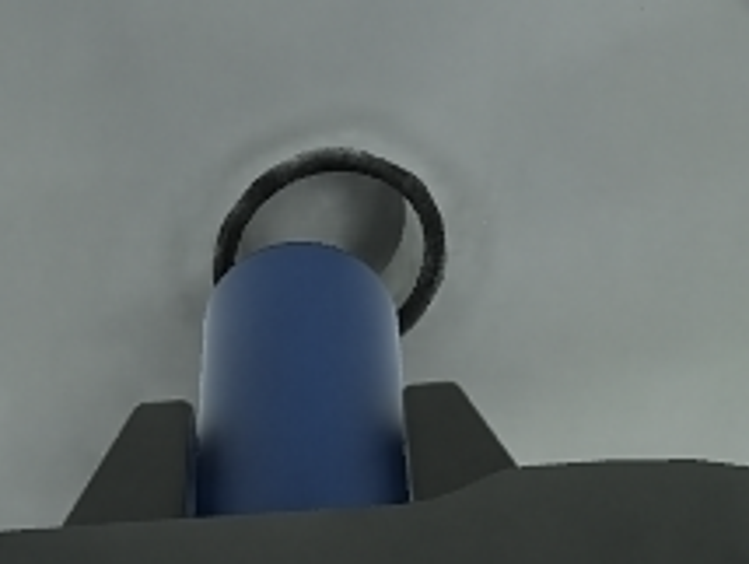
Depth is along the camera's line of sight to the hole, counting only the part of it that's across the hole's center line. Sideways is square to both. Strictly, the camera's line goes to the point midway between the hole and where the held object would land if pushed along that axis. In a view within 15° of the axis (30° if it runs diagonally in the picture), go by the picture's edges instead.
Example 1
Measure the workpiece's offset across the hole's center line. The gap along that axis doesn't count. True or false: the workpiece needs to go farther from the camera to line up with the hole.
True
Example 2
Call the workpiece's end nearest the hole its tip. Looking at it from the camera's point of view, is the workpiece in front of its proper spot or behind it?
front
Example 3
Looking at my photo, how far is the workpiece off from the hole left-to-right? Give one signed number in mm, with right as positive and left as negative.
-4.5 mm
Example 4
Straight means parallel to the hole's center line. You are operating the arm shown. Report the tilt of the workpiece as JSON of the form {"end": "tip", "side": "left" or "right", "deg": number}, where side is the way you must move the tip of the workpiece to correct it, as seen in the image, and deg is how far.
{"end": "tip", "side": "left", "deg": 9.9}
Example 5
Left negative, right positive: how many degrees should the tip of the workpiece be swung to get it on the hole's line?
-9.9°
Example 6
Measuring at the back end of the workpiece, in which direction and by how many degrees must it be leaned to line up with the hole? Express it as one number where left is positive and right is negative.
-9.9°
